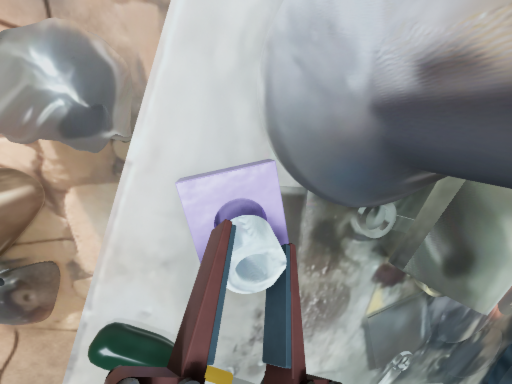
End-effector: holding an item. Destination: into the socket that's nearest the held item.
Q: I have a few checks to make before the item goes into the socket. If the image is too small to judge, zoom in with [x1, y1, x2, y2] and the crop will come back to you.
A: [200, 160, 320, 280]
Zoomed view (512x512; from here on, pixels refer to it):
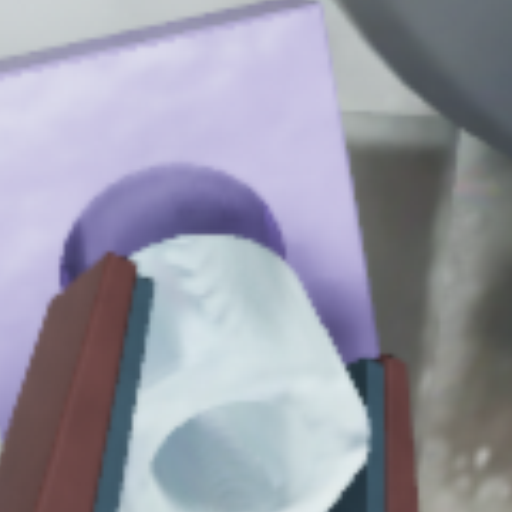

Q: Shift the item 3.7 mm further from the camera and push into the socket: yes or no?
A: No. That move goes the wrong way. Swing the item's tail end 11° nearer to the camera, pivoting on its leading end. Move the item 3.7 mm nearer to the camera. Then slide it straight in.

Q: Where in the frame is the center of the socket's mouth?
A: x=175, y=272

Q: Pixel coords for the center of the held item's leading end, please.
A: x=194, y=336

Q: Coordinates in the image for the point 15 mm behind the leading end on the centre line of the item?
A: x=213, y=401

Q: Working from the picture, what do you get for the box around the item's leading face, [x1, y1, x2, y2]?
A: [73, 234, 307, 428]

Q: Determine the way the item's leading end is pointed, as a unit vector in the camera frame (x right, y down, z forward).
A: [-0.23, -0.41, 0.88]

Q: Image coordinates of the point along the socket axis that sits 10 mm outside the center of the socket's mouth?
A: x=182, y=296

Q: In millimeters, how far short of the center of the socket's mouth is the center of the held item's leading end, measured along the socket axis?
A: 17.7 mm

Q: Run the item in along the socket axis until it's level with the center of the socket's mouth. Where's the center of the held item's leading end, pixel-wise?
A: x=181, y=291

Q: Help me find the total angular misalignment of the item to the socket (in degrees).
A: 11°
